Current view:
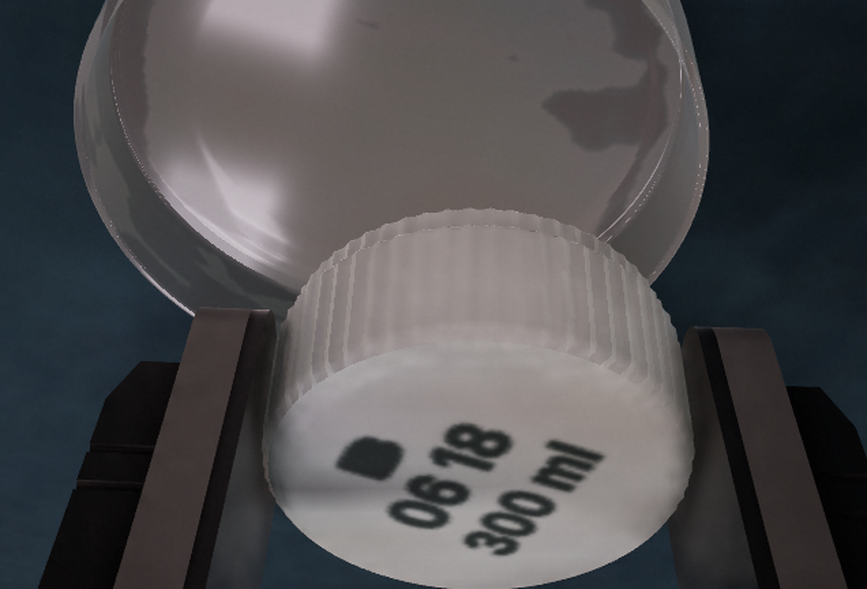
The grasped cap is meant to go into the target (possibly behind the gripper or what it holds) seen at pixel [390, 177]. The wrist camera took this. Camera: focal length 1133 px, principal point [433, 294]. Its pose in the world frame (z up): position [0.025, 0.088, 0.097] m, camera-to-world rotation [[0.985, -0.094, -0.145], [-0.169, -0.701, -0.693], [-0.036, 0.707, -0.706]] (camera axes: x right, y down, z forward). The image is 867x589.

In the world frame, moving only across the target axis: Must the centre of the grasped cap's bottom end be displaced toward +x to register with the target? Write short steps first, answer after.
Move to the right ≈ -9.4 mm, along [0.98, -0.20, 0.00]
Move away from the viewer ≈ -18.0 mm, along [-0.20, -0.98, 0.00]
x: -9.4 × 0.98 + -18.0 × -0.2 = -5.6 mm
Final answer: no
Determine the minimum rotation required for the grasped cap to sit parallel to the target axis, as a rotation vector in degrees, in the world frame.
[0, 0, 0]
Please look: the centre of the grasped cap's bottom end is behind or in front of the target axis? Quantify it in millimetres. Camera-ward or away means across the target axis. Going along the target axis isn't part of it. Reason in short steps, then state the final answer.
Leading end at [476, 347], target at [390, 177]
Gap along the axis ≈ 5.1 mm
Pushed straight in, it lands at [477, 312]
Its miss has a component of 130.0 px away from the viewer
Scale that way ≈ 7.23 px/mm
Offset = 130.0 / 7.23 = 18.0 mm
Final answer: behind, 18.0 mm
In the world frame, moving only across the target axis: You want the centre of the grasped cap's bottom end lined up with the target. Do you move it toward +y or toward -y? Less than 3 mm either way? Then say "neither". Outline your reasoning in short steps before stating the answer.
Move to the right ≈ -9.4 mm, along [0.98, -0.20, 0.00]
Move away from the viewer ≈ -18.0 mm, along [-0.20, -0.98, 0.00]
y: -9.4 × -0.2 + -18.0 × -0.98 = 19.5 mm
Final answer: +y
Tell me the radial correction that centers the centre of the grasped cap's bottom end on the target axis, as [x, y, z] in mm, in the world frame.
[-5.6, 19.5, 0.0]
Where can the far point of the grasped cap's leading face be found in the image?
[466, 460]
